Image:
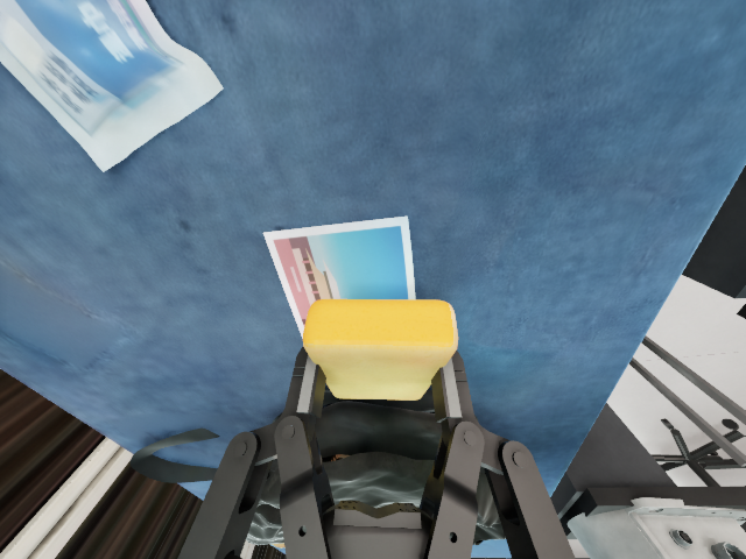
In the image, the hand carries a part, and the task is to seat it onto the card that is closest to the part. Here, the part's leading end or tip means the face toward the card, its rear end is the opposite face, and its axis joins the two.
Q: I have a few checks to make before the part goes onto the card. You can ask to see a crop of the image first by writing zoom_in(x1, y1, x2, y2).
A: zoom_in(230, 120, 560, 450)
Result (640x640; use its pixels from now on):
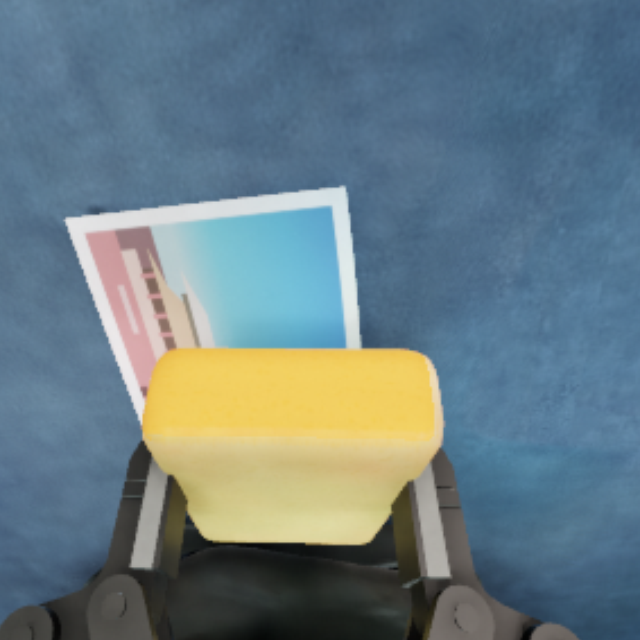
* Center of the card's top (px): (240, 373)
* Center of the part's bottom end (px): (289, 426)
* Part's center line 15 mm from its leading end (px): (289, 470)
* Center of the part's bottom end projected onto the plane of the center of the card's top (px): (290, 376)
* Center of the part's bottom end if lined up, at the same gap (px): (232, 423)
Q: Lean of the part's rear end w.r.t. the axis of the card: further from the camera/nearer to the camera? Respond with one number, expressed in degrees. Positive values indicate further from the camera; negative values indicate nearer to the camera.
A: +20.7
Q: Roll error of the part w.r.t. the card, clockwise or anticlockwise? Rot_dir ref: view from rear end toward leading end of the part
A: Clockwise
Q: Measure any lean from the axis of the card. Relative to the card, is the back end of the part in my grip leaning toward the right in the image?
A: Yes
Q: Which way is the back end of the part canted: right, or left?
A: It's canted right.
